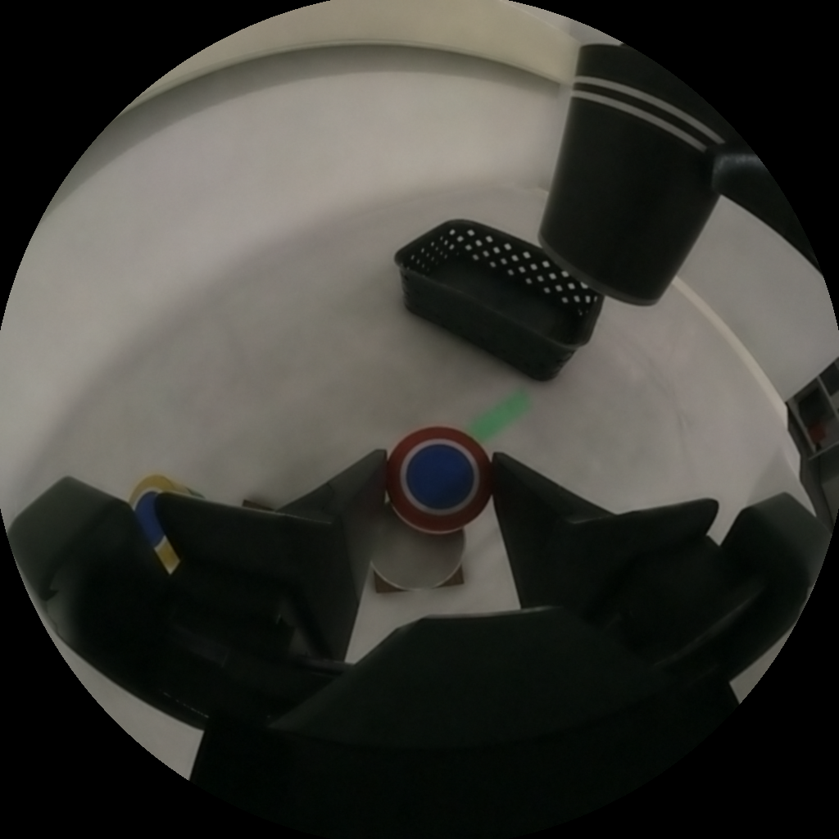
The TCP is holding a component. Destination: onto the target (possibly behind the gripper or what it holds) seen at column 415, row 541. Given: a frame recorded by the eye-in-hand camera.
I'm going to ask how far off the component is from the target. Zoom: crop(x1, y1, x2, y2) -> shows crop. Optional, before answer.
crop(280, 320, 620, 660)
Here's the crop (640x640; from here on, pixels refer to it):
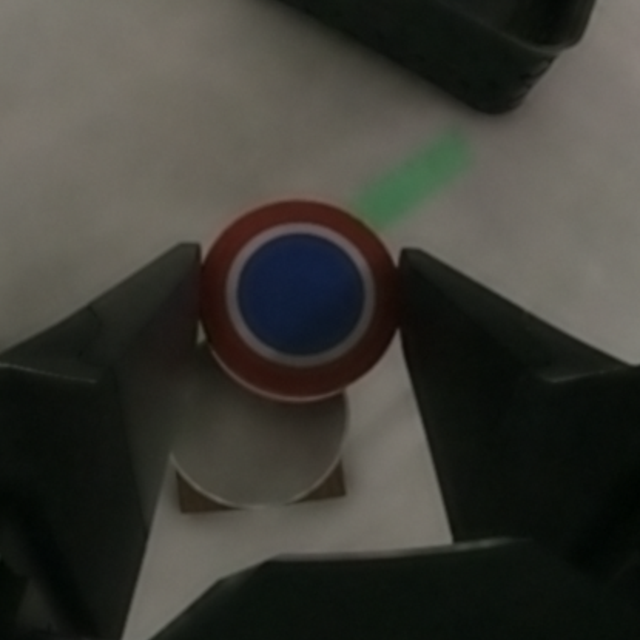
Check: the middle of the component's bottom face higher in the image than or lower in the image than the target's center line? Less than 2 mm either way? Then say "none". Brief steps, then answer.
Lower end at (296, 308), target at (255, 415)
Gap along the axis ≈ 1.6 mm
Pushed straight on, it lands at (295, 310)
Its miss has a component of 105.6 px up in the image
Scale that way ≈ 4.6 px/mm
Offset = 105.6 / 4.6 = 23.0 mm
Answer: Higher
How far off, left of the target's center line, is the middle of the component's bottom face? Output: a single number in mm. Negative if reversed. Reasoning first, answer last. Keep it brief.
Lower end at (296, 308), target at (255, 415)
Gap along the axis ≈ 1.6 mm
Pushed straight on, it lands at (295, 310)
Its miss has a component of 41.2 px right
Scale that way ≈ 4.73 px/mm
Offset = 41.2 / 4.73 = 8.7 mm
Answer: -8.7
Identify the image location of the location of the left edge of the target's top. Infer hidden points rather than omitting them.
(158, 413)
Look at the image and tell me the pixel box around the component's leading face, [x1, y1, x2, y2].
[202, 222, 387, 401]
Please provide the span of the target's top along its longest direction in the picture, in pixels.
192 px
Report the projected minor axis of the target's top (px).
184 px
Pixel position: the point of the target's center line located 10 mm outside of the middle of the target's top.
(255, 413)
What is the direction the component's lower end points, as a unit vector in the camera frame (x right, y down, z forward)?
[-0.02, 0.44, 0.90]
